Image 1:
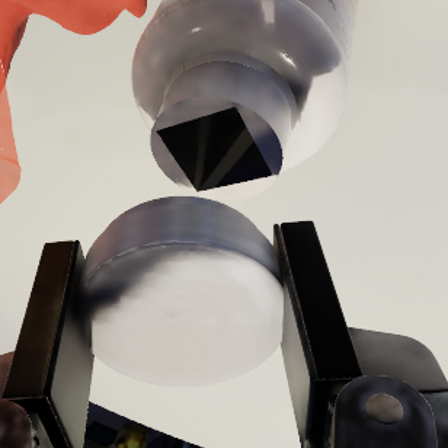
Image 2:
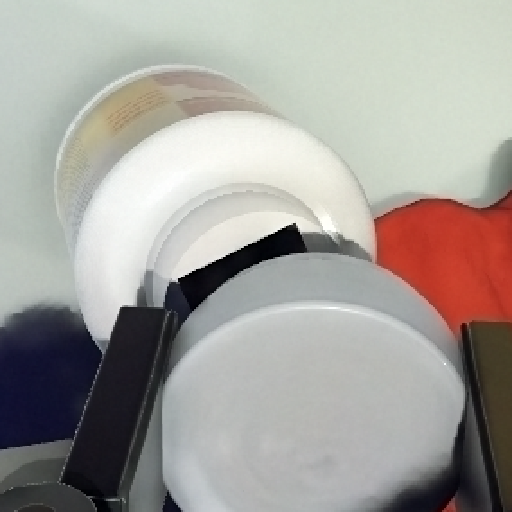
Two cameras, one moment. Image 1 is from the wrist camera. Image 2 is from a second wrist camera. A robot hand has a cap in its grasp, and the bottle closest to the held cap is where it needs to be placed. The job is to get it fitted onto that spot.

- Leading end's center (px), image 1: [181, 268]
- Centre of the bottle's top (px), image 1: [214, 153]
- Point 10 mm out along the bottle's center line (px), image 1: [204, 183]
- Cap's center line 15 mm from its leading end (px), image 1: [181, 322]
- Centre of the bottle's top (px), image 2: [261, 305]
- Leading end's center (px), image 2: [315, 370]
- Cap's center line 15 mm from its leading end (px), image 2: [314, 440]
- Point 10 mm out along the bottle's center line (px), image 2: [276, 327]
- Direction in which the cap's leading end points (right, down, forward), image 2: [-0.04, -0.38, 0.92]
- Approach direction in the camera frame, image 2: [-0.33, -0.20, 0.92]
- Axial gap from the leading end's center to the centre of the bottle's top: 3.26 cm
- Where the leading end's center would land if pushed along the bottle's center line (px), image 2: [260, 291]
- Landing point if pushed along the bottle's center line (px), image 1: [216, 161]

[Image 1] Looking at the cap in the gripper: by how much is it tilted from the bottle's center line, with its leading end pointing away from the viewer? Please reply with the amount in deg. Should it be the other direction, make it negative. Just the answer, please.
16

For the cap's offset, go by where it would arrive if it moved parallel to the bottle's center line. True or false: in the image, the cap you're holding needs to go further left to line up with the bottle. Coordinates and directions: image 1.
True

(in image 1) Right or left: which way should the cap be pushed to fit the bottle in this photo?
It should be pushed to the left.

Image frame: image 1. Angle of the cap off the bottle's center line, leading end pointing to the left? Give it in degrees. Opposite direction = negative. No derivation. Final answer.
12

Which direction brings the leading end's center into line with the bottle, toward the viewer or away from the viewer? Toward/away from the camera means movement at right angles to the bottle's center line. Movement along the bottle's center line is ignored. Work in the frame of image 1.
Toward

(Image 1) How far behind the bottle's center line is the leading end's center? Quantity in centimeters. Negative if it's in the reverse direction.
0.22

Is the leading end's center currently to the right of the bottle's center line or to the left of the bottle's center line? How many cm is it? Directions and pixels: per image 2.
Left, 0.01 cm
